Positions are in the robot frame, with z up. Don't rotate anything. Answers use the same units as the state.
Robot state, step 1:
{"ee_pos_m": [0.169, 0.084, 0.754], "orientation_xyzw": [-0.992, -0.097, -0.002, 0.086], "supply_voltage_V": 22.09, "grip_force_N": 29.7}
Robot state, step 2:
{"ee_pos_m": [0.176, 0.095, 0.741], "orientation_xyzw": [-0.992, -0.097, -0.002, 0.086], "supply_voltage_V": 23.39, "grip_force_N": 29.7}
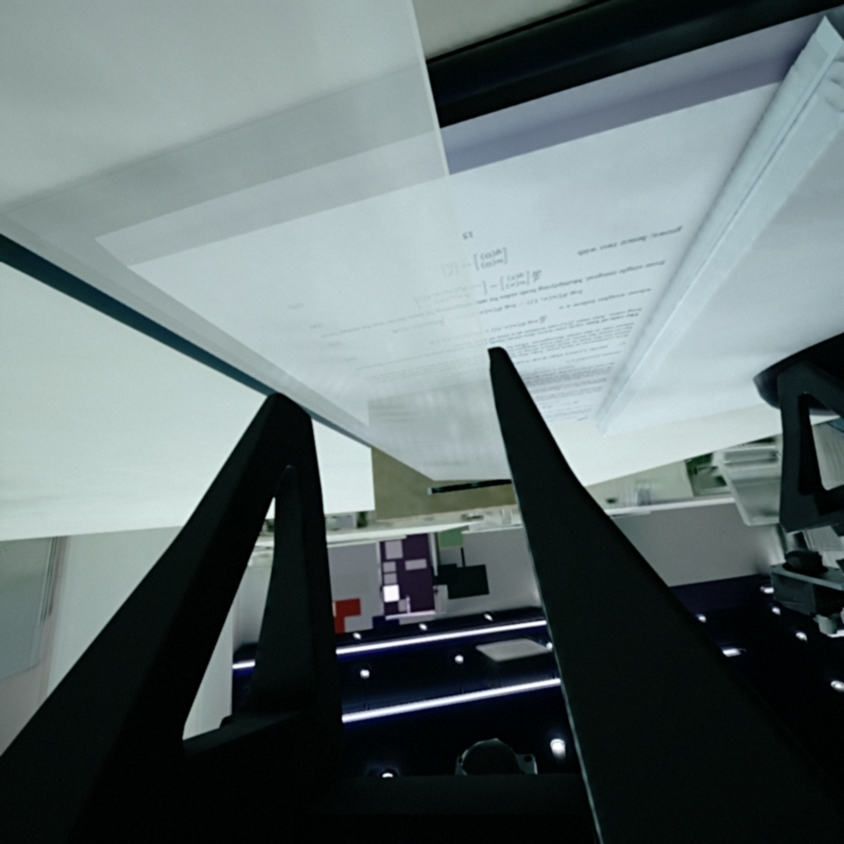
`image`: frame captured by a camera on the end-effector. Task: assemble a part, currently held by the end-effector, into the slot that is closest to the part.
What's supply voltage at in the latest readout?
23.39 V

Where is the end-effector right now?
[0.176, 0.095, 0.741]

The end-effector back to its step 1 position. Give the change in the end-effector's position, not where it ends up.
[-0.007, -0.011, 0.013]
